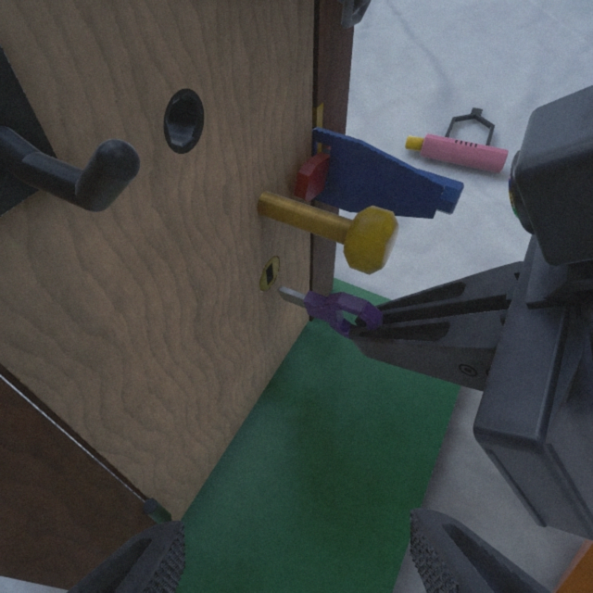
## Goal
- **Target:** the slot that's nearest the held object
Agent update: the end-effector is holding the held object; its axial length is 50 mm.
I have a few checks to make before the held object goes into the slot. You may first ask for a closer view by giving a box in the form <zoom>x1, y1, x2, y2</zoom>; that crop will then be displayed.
<zoom>220, 240, 360, 380</zoom>
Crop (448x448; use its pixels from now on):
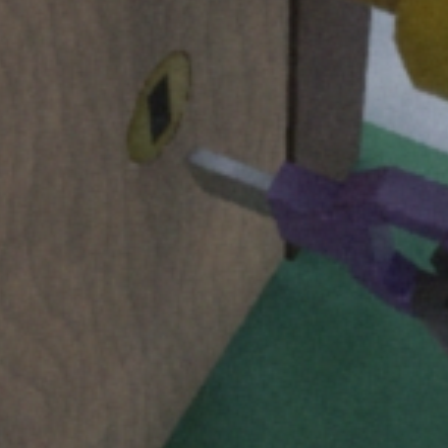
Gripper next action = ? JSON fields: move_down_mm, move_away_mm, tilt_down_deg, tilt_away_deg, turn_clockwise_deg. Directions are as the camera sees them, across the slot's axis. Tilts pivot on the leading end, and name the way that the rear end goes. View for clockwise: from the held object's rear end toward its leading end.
{"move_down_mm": -5.9, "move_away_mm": 7.1, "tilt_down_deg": 3, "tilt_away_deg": 3, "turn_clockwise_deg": 15}
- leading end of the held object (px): (190, 165)
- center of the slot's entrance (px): (159, 109)
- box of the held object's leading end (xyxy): [180, 145, 199, 185]
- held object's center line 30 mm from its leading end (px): (375, 236)
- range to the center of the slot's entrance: 21.1 cm
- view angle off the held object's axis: 66.9 degrees
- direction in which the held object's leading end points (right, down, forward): [-0.88, -0.33, 0.35]
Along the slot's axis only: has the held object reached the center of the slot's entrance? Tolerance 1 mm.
no
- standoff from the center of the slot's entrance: 10.7 mm
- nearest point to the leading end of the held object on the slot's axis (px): (220, 135)
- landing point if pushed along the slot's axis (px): (128, 138)
